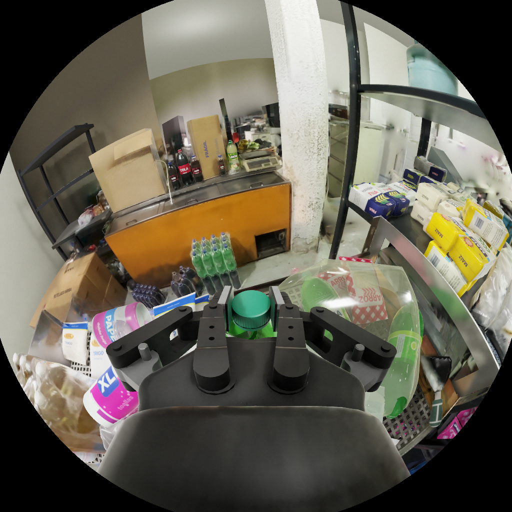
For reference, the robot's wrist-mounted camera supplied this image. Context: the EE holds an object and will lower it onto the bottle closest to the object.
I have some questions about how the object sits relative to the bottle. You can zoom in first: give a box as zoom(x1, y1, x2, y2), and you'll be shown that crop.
zoom(200, 260, 310, 370)
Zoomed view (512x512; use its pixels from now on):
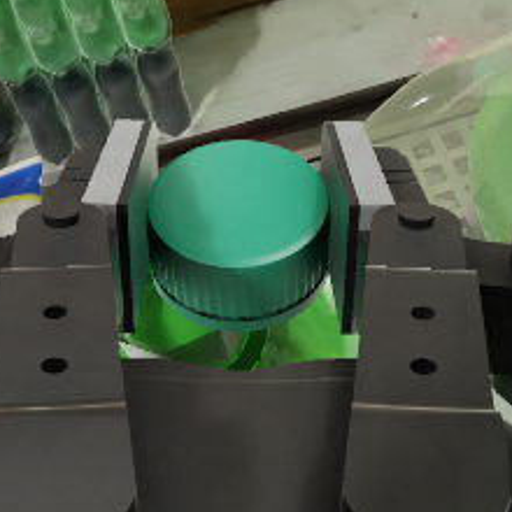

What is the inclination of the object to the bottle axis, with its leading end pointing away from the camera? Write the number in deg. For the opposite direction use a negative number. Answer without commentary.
-10

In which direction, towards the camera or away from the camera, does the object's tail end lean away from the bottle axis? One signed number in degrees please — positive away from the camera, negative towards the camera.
10

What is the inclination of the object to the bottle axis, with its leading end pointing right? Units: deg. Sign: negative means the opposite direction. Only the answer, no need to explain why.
-9

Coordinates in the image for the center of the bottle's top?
(170, 292)

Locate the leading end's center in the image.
(240, 261)

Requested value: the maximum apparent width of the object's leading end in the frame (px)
178 px

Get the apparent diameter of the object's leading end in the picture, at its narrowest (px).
132 px

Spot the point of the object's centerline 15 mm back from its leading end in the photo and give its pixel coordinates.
(237, 202)

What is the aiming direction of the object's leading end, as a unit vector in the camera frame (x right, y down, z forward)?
[0.01, 0.86, 0.51]

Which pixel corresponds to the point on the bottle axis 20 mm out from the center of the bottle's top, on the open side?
(147, 239)

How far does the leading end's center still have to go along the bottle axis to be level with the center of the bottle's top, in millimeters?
5.8 mm

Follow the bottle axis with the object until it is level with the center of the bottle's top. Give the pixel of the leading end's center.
(244, 275)

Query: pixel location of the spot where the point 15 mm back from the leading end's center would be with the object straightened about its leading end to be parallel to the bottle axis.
(228, 218)
